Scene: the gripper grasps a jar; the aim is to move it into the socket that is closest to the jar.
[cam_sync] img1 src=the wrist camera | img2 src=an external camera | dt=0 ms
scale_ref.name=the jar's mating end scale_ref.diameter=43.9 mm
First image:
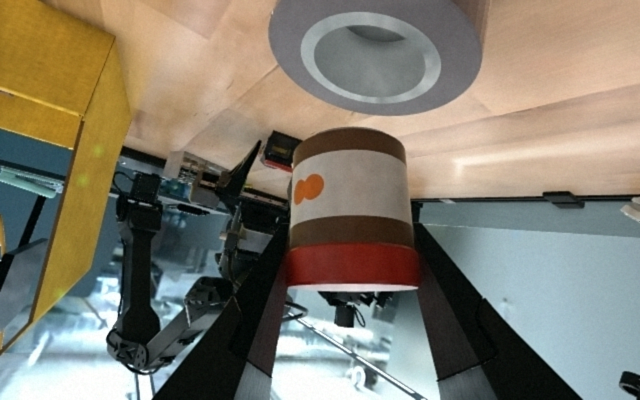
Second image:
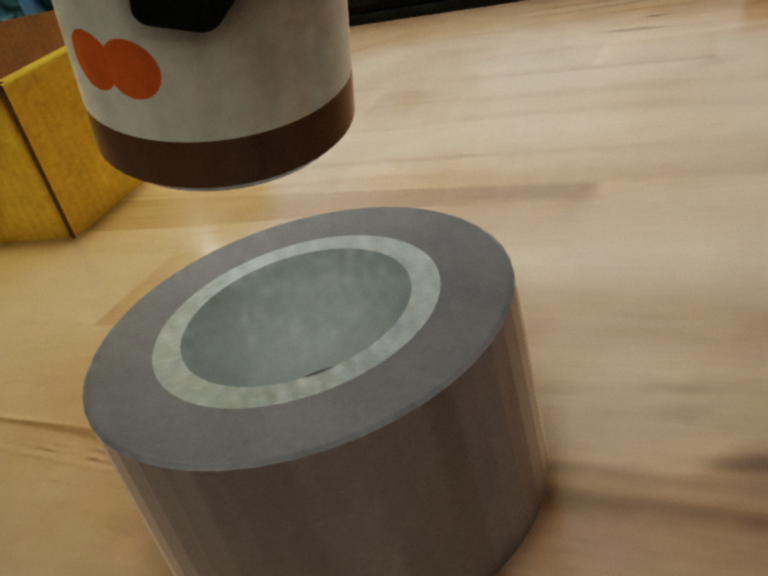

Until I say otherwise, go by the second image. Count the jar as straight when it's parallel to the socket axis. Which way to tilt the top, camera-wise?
Away from the camera.
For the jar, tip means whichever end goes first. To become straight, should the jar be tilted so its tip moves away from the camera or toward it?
It should be tilted so its tip moves toward the camera.
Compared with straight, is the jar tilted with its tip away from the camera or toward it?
It's tilted with its tip away from the camera.
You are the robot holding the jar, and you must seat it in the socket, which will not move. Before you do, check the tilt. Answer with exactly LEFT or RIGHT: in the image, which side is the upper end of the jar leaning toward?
RIGHT
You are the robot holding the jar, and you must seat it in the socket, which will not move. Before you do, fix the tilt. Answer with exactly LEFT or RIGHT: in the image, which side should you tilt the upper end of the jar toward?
LEFT
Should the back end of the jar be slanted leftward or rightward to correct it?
It should be slanted leftward.
